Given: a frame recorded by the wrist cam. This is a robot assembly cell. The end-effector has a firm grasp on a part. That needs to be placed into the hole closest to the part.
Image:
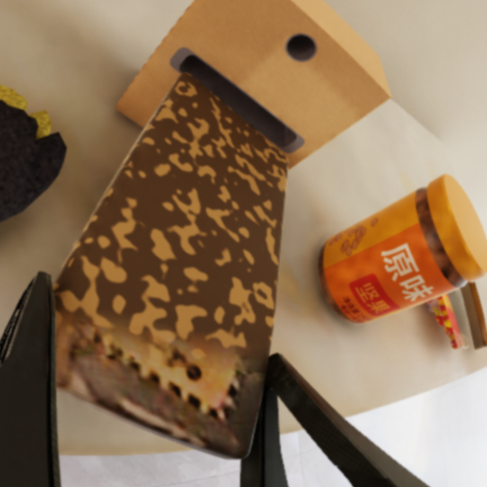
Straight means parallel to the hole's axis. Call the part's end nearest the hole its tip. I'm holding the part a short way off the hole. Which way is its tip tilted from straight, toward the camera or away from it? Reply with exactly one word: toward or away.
away
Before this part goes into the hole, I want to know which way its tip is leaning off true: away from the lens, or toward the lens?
Away from the lens
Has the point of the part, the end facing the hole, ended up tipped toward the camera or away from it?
Away from it
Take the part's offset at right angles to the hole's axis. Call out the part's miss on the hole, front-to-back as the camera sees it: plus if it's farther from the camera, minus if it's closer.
+4.2 mm
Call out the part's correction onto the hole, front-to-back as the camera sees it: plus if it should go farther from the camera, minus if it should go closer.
-4.2 mm
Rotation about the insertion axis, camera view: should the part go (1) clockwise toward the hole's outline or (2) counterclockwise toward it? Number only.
2
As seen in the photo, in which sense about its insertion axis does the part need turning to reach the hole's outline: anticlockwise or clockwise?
anticlockwise
